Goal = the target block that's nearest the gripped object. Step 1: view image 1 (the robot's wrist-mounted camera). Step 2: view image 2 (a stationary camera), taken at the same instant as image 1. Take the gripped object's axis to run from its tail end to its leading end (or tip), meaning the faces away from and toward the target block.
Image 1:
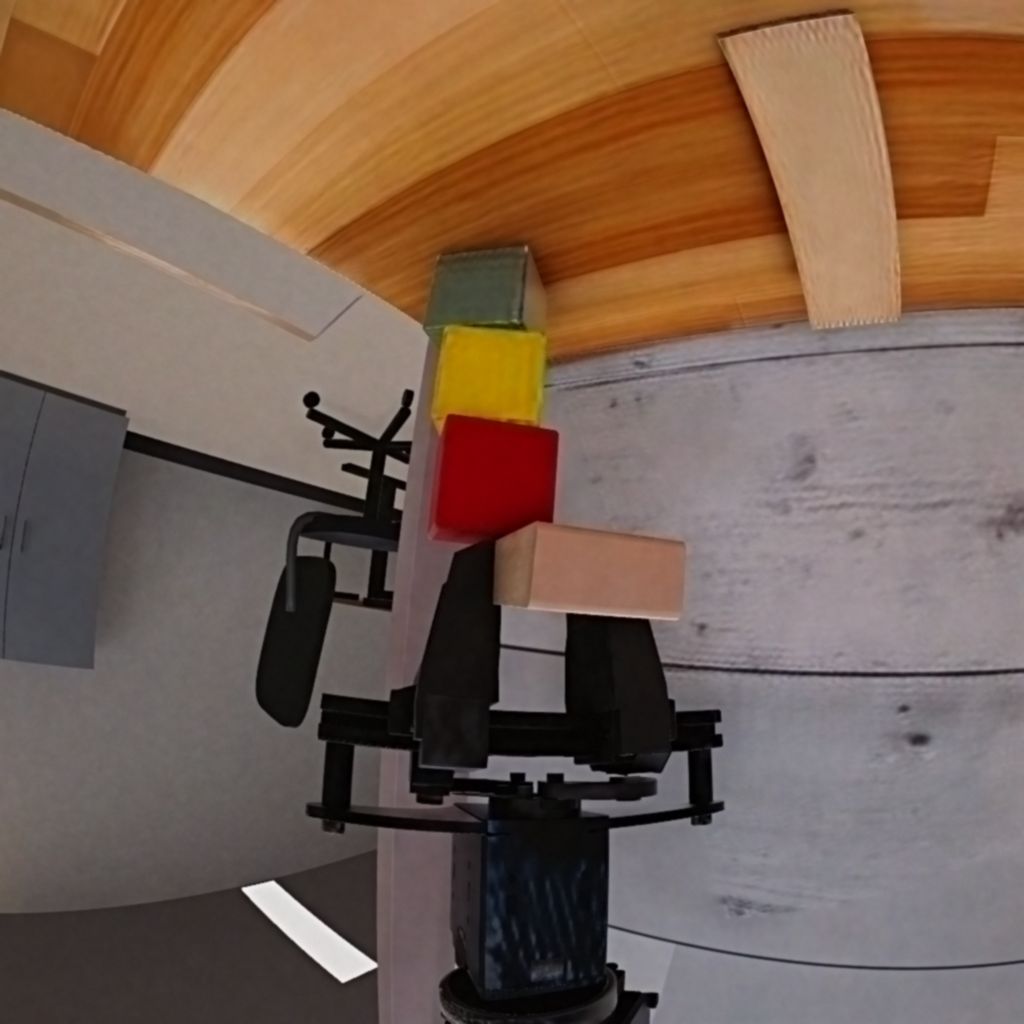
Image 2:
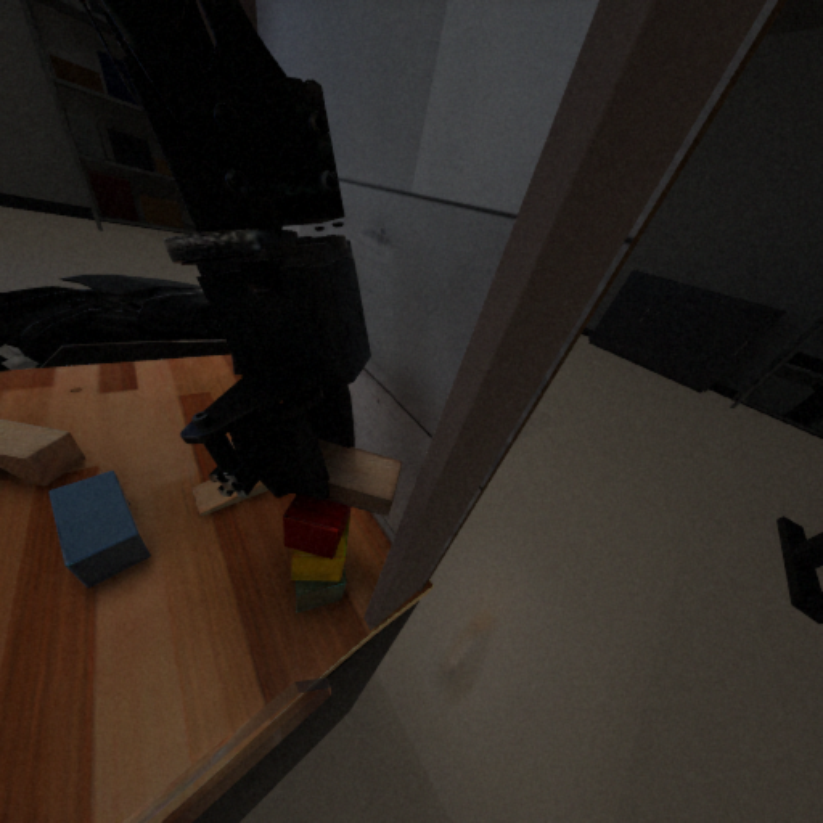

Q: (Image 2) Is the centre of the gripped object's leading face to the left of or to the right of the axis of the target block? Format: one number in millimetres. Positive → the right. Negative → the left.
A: -4

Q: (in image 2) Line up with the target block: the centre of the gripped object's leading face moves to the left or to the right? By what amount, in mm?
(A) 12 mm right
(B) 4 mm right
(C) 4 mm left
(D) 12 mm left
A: B
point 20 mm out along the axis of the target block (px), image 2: (324, 475)
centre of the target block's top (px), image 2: (322, 499)
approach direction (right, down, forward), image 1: [0.09, -0.98, 0.18]
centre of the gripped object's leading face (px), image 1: (542, 550)

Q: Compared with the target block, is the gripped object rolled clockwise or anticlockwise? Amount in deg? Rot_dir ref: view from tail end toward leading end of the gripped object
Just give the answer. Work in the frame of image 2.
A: 0°
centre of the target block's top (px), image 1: (484, 540)
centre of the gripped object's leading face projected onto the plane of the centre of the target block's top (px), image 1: (542, 542)
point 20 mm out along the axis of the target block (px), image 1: (477, 615)
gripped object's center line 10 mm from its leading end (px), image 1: (538, 589)

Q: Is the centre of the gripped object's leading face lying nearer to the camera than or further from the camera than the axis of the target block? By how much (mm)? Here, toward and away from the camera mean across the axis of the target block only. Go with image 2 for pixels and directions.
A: further, 16 mm

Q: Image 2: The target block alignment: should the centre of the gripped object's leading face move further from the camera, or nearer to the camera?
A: nearer
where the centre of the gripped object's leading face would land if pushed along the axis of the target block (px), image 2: (317, 476)
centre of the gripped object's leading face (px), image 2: (317, 474)
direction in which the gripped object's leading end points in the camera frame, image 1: [0.10, -0.98, 0.18]

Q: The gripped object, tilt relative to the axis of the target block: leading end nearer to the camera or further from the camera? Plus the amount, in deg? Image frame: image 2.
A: further, 1°

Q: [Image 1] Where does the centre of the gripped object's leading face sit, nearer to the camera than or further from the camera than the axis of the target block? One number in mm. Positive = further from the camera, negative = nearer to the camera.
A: -6

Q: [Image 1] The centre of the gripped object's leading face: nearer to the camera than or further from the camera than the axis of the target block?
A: nearer
